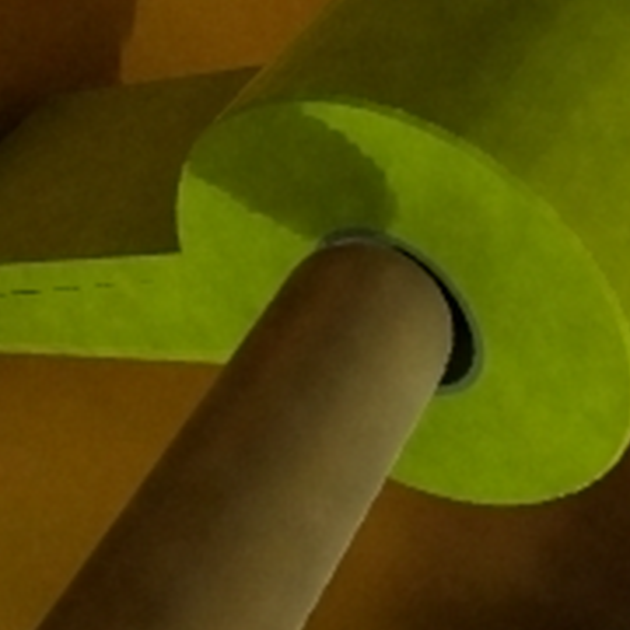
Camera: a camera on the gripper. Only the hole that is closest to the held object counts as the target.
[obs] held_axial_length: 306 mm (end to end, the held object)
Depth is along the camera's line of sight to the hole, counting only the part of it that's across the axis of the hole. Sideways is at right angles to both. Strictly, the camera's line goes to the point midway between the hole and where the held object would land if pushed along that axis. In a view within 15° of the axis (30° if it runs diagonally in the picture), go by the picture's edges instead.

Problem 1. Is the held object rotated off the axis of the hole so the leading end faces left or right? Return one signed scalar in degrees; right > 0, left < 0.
-4
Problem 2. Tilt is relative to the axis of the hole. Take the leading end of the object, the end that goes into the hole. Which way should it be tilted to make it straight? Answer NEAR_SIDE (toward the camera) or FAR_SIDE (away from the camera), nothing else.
NEAR_SIDE
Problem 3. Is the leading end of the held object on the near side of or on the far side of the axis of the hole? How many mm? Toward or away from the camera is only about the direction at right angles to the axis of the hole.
9.3 mm to the near side
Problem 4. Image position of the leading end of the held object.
(382, 299)
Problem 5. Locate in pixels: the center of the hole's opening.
(396, 313)
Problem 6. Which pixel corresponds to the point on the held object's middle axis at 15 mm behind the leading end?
(294, 441)
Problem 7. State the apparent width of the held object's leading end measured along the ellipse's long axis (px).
165
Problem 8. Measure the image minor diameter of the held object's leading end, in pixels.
123
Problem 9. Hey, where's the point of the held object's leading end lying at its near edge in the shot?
(420, 247)
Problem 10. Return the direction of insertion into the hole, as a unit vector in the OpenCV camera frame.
[0.44, -0.56, 0.70]
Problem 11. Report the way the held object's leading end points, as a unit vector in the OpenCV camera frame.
[0.30, -0.49, 0.82]
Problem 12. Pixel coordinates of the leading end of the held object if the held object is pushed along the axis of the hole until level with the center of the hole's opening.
(431, 235)
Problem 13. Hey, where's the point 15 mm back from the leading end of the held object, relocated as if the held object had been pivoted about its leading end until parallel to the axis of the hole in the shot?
(262, 455)
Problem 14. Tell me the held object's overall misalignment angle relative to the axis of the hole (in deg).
12
